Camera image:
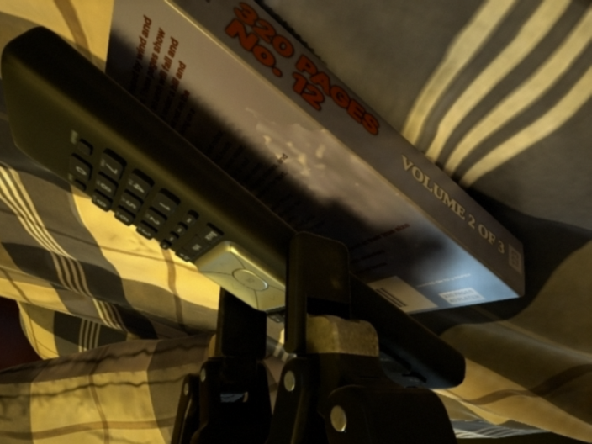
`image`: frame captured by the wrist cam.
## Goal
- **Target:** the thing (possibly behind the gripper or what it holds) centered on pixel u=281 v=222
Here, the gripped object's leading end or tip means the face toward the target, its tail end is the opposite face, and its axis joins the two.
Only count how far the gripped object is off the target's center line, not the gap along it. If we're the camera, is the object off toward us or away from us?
toward us
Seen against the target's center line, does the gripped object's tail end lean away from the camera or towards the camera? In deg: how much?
Towards, 1°
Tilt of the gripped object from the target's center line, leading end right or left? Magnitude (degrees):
Right, 2°
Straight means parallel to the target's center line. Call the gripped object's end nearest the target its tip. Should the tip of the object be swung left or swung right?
It should be swung left.
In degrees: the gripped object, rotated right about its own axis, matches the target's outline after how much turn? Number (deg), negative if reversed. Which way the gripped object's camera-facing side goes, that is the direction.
-2
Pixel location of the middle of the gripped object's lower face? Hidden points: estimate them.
(269, 239)
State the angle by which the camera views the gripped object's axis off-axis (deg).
59°
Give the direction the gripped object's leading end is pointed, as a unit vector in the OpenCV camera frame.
[0.38, -0.77, 0.52]
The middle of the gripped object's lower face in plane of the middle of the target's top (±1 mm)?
No
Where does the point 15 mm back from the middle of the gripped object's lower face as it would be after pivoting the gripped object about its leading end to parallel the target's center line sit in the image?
(255, 270)
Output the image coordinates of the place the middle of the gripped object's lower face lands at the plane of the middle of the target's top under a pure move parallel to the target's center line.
(281, 212)
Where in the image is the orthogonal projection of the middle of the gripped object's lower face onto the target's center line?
(269, 249)
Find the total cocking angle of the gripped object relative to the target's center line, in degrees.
2°
